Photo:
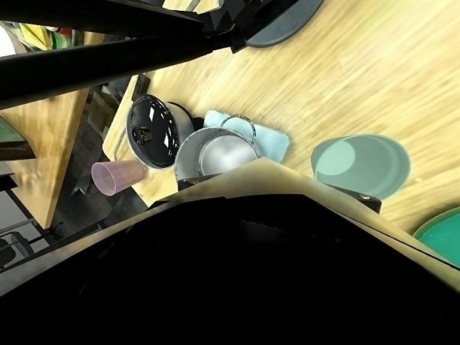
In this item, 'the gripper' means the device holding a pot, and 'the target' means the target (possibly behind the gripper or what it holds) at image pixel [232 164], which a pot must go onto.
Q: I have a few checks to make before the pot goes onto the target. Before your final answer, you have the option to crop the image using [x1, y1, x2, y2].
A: [140, 80, 320, 260]
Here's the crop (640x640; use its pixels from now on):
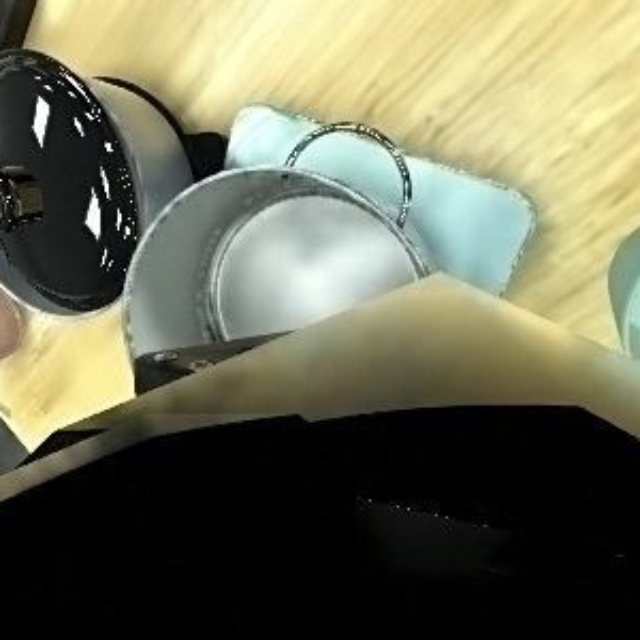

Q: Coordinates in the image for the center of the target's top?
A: (328, 299)

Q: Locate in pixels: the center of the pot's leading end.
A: (314, 305)

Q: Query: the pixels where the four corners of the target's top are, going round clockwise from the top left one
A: (237, 94), (546, 200), (410, 482), (178, 367)

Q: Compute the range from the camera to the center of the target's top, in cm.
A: 24.3 cm

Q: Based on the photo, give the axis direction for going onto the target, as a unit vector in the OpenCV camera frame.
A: [0.34, -0.28, 0.90]

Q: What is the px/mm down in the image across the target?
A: 2.0

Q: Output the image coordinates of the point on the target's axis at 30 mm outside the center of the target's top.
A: (306, 314)

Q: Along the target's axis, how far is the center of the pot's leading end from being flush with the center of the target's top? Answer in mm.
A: Unclear from this far: roughly 0 to 26 mm. A closer look would settle it.

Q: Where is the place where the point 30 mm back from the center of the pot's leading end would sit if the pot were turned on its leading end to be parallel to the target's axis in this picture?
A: (288, 323)

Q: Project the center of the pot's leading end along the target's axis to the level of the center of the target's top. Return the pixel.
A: (329, 295)

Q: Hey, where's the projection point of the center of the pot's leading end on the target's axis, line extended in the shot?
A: (314, 309)

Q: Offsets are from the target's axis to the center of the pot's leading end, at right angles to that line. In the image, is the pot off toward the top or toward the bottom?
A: Top

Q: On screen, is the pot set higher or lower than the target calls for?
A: higher

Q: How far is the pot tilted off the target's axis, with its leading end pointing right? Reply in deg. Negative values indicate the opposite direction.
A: -6

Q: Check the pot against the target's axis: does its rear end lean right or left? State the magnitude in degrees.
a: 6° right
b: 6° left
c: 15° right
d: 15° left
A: a
